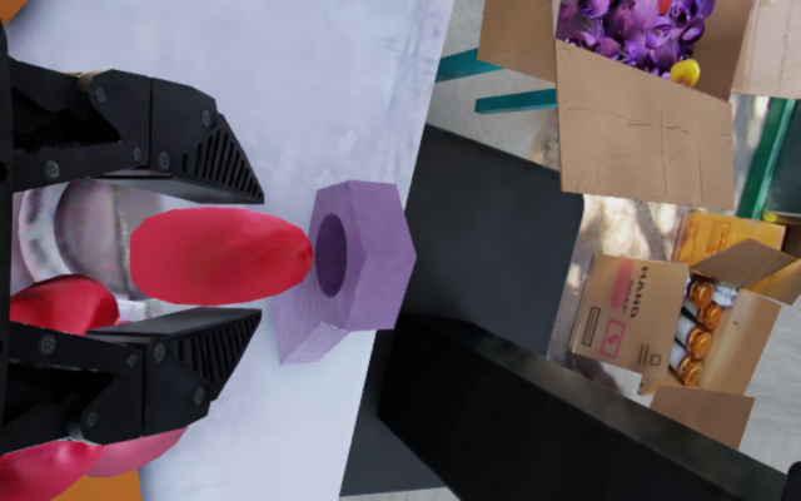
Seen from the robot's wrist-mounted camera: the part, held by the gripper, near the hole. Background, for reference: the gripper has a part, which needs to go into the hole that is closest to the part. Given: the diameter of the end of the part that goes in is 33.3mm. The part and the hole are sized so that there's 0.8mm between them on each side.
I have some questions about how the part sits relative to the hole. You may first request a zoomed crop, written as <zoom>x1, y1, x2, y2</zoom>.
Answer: <zoom>50, 110, 390, 450</zoom>
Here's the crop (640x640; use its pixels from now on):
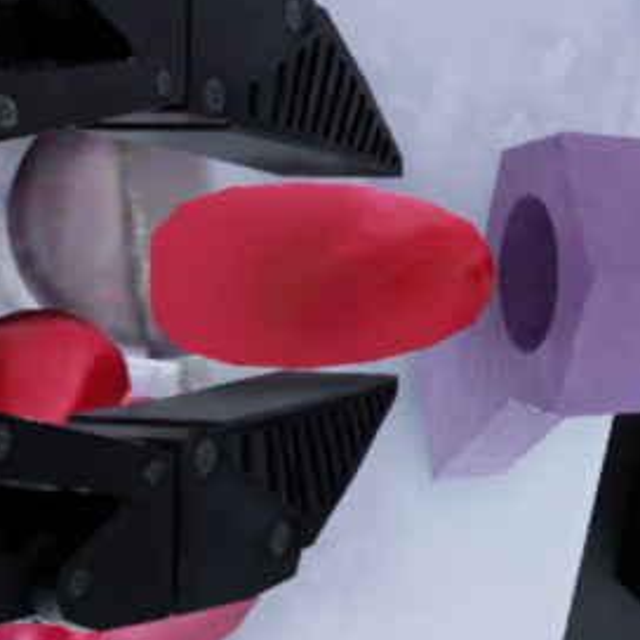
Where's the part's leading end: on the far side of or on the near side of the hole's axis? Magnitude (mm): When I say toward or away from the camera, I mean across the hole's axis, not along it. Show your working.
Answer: Leading end at [490, 273], hole at [526, 273]
Gap along the axis ≈ 4.3 mm
Pushed straight in, it lands at [508, 273]
Its miss has a component of 18.5 px to the far side
Scale that way ≈ 1.65 px/mm
Offset = 18.5 / 1.65 = 11.2 mm
Final answer: 11.2 mm to the far side
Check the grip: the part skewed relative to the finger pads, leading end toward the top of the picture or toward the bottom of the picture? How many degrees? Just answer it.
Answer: 2° up
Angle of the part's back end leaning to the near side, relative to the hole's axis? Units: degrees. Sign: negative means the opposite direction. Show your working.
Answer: If it were straight, the part would be seen about 70° from end-on
It's seen about 76° from end-on
Its back end leans 76 - 70 = 6° to the far side, so its leading end points to the near side
Final answer: -6
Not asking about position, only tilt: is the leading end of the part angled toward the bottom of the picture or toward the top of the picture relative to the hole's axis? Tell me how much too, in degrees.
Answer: 1° up
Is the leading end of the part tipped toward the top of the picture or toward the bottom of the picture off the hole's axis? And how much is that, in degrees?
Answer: 1° up
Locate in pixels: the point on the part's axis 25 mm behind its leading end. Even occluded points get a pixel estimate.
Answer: [375, 274]
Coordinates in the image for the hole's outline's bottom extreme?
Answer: [525, 353]
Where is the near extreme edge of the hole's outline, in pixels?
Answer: [558, 273]
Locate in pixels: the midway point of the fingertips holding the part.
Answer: [342, 274]
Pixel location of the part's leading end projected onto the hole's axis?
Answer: [508, 273]
